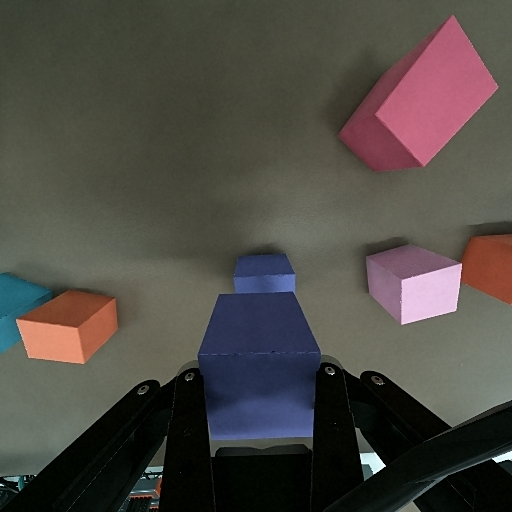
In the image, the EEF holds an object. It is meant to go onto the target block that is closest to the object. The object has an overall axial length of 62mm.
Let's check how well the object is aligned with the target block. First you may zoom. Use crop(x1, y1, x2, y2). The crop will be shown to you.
crop(110, 250, 340, 480)
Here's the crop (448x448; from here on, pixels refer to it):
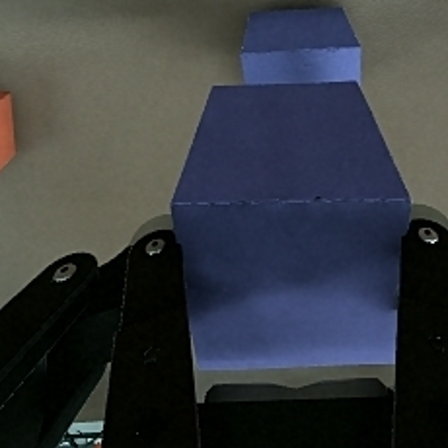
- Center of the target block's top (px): (303, 100)
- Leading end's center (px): (287, 142)
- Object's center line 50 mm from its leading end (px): (292, 251)
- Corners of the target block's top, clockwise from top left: (239, 54), (362, 46), (360, 141), (251, 148)
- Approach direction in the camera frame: [-0.02, -0.37, 0.93]
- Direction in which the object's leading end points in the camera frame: [-0.02, -0.26, 0.97]
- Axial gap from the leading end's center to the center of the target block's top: 34.2 mm
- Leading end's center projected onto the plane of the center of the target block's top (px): (285, 95)
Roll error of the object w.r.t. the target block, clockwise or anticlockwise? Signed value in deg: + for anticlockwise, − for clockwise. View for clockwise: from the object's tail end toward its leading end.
-1
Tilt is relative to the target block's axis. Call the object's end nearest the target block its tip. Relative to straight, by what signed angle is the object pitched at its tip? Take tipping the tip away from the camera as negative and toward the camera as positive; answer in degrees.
-7°
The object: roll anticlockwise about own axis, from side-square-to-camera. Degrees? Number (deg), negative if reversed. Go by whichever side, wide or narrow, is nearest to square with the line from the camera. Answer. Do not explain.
1
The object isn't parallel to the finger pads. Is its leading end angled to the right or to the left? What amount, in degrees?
Left, 1 deg
